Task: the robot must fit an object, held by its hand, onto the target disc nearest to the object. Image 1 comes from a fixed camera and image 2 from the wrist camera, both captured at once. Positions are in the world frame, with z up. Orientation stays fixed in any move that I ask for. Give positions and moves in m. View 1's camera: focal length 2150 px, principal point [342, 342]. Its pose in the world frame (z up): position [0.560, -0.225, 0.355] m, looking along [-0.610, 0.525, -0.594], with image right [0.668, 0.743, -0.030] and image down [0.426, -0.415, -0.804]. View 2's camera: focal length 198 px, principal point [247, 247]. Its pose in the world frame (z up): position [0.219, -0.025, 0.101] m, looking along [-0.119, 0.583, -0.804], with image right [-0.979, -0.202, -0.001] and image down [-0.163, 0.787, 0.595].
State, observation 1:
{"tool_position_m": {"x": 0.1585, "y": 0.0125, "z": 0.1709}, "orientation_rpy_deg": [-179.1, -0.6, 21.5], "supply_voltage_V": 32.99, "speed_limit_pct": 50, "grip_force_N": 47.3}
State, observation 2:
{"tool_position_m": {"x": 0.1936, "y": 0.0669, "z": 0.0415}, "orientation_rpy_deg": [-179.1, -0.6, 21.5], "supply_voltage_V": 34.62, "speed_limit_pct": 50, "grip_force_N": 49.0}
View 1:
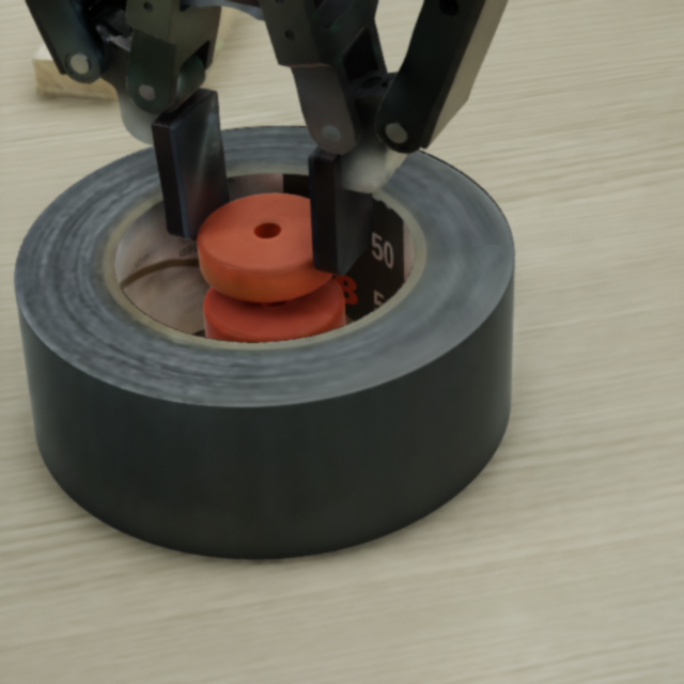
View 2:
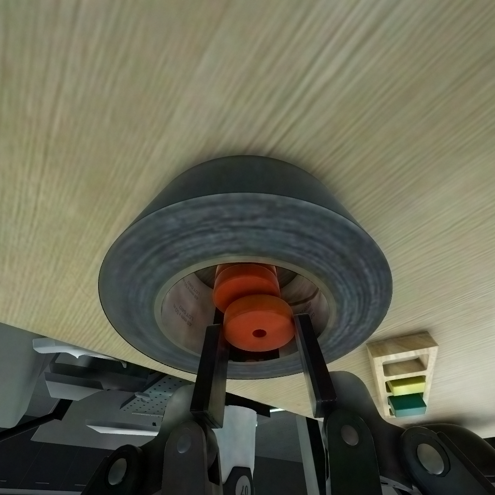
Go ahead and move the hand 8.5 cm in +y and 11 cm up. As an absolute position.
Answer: {"x": 0.1936, "y": 0.1519, "z": 0.1515}
